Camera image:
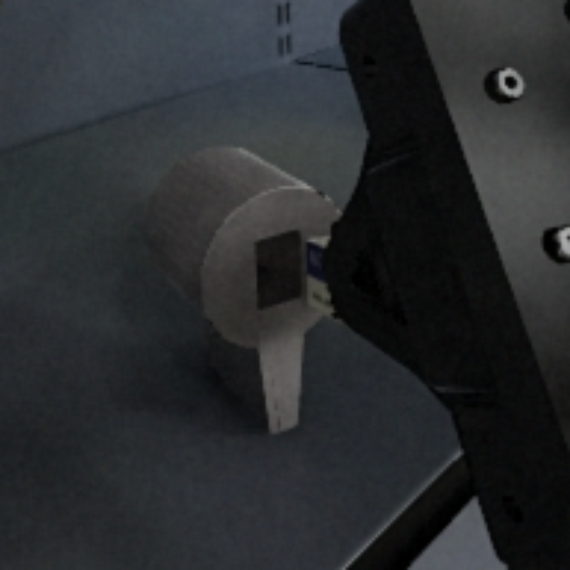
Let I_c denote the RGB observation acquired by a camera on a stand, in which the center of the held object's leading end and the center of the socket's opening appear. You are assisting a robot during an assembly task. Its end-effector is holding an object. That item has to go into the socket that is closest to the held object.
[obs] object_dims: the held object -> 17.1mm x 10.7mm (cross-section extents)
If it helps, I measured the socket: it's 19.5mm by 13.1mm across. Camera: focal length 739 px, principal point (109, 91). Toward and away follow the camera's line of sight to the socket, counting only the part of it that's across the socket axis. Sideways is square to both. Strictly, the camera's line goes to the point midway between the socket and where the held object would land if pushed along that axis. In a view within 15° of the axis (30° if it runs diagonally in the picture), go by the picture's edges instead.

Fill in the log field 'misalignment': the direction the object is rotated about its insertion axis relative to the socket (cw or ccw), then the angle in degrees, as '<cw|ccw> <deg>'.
cw 6
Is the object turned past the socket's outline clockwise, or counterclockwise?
clockwise
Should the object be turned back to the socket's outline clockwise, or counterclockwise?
counterclockwise
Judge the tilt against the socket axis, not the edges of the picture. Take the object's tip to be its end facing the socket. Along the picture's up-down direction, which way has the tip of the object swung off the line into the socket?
Downward
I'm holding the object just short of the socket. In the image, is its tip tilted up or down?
Down
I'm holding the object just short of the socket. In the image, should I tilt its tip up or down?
Up
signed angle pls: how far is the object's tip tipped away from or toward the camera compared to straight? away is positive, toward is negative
+7°
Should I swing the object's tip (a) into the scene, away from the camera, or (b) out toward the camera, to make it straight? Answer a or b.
b
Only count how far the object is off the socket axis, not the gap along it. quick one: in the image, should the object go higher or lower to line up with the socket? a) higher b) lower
b
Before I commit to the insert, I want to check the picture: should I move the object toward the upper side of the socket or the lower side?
Move it toward the lower side in the picture.
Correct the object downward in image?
Yes
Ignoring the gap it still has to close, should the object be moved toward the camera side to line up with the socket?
Yes
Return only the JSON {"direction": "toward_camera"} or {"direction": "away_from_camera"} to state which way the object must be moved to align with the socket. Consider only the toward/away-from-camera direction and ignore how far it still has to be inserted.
{"direction": "toward_camera"}
